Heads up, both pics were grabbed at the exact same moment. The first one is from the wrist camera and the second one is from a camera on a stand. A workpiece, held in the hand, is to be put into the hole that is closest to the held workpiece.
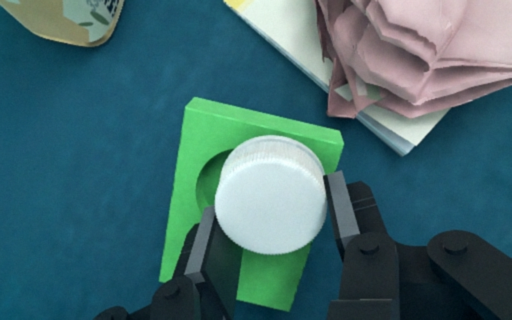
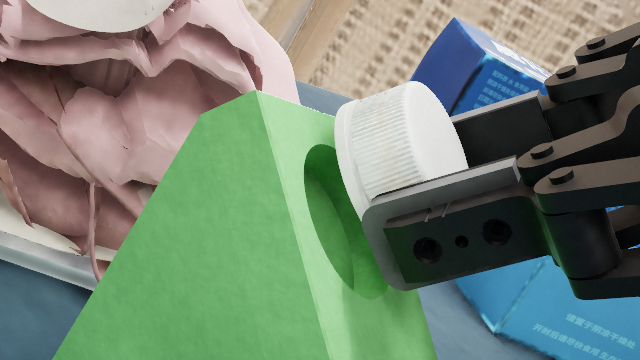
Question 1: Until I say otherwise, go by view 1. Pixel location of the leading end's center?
(272,183)

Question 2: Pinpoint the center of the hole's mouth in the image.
(245,195)

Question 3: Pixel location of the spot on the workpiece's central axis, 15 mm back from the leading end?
(270,205)

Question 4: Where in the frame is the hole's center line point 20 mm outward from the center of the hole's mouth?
(239,223)

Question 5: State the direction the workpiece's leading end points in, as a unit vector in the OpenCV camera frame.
[0.08, -0.42, 0.91]

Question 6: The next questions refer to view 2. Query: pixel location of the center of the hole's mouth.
(348,221)

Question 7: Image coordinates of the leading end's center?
(372,177)

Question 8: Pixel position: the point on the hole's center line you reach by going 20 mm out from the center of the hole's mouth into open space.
(423,191)

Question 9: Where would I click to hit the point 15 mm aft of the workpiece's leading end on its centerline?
(428,156)

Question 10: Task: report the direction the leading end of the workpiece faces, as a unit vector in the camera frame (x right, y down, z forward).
[-0.86, 0.32, 0.39]

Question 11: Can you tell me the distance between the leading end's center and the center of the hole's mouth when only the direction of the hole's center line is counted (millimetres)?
5.6 mm

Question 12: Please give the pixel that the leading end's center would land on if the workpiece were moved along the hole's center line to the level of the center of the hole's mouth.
(352,185)

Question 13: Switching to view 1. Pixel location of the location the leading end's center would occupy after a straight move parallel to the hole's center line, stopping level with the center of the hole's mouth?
(273,177)

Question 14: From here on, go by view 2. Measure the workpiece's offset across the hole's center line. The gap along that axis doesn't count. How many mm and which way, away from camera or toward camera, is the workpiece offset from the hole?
10.8 mm away from the camera.

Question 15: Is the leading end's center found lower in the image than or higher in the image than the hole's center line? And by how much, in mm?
Higher, 7.6 mm

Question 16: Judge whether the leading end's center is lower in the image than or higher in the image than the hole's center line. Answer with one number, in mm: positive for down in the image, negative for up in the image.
-7.6

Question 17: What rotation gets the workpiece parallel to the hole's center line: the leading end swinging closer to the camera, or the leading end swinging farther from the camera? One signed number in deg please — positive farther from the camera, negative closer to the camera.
0

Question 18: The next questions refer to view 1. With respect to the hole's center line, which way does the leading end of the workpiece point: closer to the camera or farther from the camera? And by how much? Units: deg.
Closer, 2 degrees

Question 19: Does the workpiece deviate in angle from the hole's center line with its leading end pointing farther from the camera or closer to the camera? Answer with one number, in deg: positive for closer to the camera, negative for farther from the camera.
+2
